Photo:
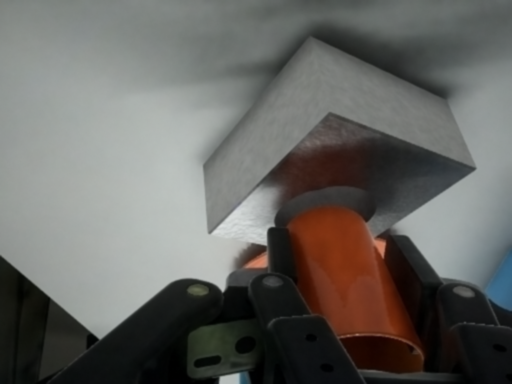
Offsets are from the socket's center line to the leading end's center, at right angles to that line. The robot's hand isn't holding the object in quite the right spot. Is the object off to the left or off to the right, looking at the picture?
It's off to the left.
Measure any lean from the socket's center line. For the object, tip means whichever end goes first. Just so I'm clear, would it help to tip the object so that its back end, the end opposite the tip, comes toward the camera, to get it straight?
No
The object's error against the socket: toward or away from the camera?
Away
